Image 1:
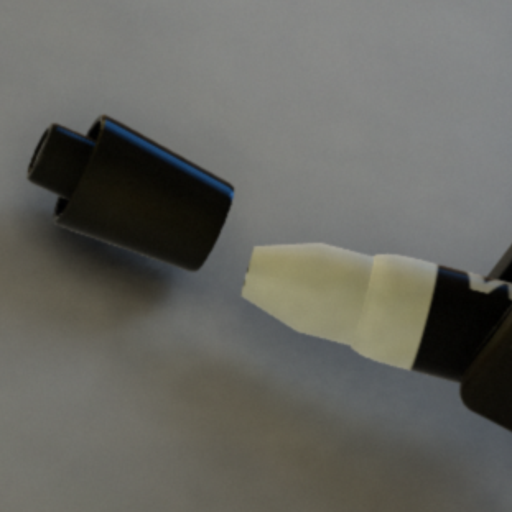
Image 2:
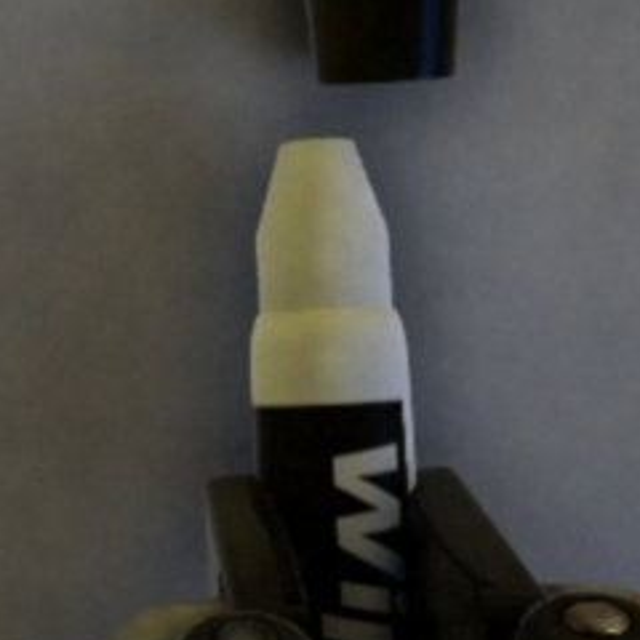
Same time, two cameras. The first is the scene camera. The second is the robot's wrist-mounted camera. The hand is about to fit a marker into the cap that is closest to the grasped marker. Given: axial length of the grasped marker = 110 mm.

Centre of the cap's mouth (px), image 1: x=212, y=228
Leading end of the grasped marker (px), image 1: x=247, y=271
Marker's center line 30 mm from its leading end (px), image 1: x=432, y=319
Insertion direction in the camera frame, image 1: [-0.90, -0.41, -0.16]
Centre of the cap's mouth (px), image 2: x=385, y=77
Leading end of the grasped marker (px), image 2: x=316, y=143
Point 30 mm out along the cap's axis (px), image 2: x=393, y=342
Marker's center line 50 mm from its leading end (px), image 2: x=340, y=597
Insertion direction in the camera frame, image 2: [-0.06, -0.98, -0.16]
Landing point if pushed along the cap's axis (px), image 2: x=313, y=82
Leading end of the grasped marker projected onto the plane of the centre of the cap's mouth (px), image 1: x=208, y=253
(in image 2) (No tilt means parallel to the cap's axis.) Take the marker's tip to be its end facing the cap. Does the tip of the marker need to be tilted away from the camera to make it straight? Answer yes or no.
no
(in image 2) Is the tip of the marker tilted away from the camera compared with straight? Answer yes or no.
yes
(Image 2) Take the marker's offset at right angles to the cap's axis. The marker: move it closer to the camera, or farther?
Farther
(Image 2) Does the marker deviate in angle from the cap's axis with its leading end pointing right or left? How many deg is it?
Left, 1°
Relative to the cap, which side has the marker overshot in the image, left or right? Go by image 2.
Left
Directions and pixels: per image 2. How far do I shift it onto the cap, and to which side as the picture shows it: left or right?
7.8 mm to the right
